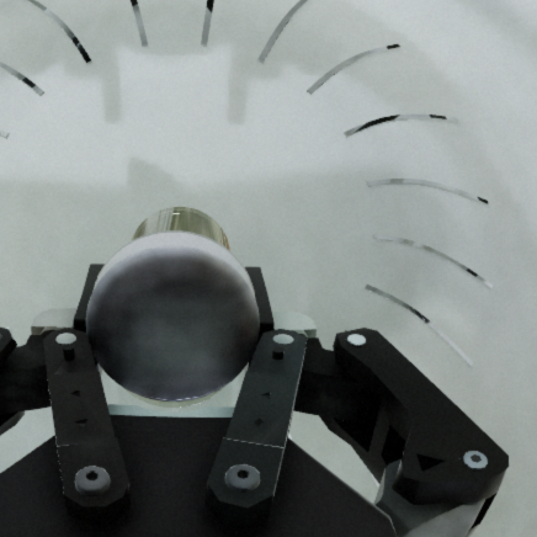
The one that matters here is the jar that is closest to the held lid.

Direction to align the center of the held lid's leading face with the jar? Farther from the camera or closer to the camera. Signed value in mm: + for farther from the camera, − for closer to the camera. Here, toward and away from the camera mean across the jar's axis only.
16.2
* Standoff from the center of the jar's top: 3.5 mm
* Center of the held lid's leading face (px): (173, 308)
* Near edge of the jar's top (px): (177, 292)
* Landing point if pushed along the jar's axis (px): (173, 303)
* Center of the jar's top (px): (172, 354)
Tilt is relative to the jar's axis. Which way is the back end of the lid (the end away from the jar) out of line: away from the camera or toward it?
Toward it
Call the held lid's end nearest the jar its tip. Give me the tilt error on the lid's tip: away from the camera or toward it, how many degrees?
Away from the camera, 2°
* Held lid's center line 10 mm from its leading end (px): (172, 323)
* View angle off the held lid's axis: 23°
